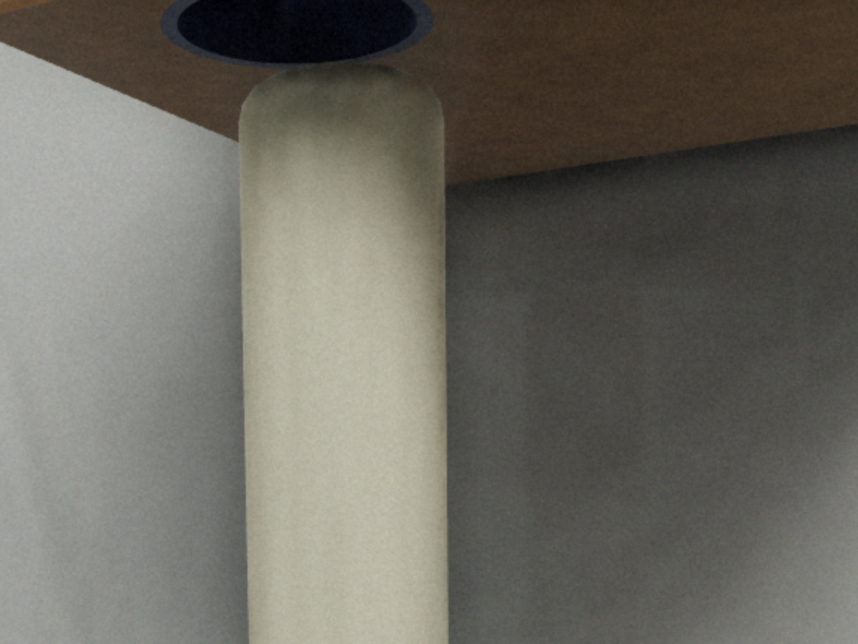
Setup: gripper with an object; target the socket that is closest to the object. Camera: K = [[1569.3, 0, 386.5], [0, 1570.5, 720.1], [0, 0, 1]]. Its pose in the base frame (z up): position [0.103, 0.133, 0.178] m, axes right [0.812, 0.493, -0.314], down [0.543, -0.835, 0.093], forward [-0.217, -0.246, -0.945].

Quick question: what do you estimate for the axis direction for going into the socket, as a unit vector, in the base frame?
[-0.54, 0.84, 0.00]
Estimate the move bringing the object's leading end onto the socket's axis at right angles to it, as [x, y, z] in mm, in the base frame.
[-1.3, -0.8, 4.2]
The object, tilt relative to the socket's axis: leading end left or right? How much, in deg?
0°
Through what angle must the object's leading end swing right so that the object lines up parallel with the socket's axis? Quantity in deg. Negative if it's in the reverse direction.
0
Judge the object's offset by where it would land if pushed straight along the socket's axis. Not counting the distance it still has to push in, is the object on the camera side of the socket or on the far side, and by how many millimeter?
On the far side, 3.4 mm.
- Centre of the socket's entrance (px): (297, 25)
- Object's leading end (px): (340, 82)
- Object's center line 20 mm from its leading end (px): (344, 375)
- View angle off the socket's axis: 71°
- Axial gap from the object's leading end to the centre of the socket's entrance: 2.7 mm
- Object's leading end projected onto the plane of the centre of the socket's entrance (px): (339, 42)
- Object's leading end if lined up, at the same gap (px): (298, 67)
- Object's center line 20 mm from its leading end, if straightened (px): (347, 375)
